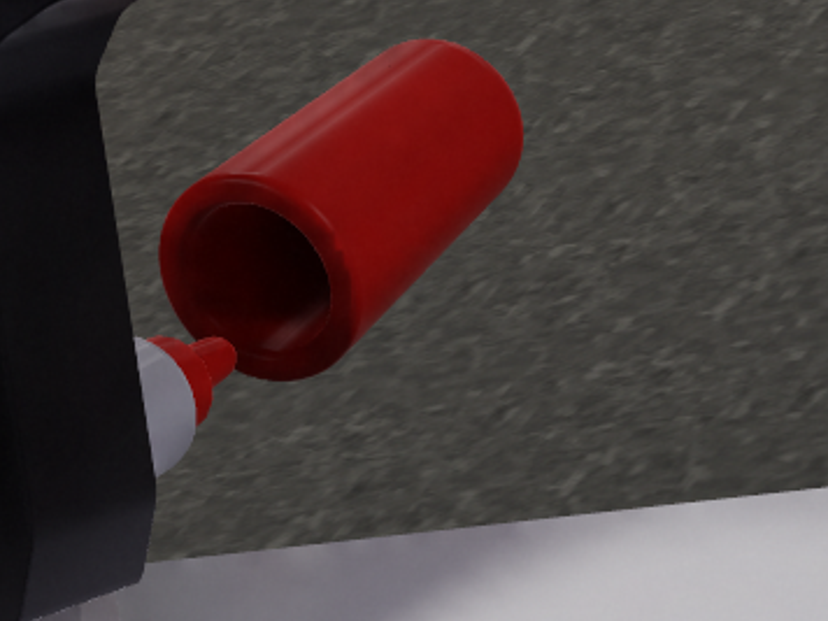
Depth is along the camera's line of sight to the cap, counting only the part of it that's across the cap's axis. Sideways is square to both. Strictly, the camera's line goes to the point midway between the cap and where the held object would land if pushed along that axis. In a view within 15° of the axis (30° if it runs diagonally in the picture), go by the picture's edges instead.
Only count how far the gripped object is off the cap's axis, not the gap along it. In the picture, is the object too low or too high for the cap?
It's too low in the picture.

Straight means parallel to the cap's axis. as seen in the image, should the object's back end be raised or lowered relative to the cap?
it should be lowered.
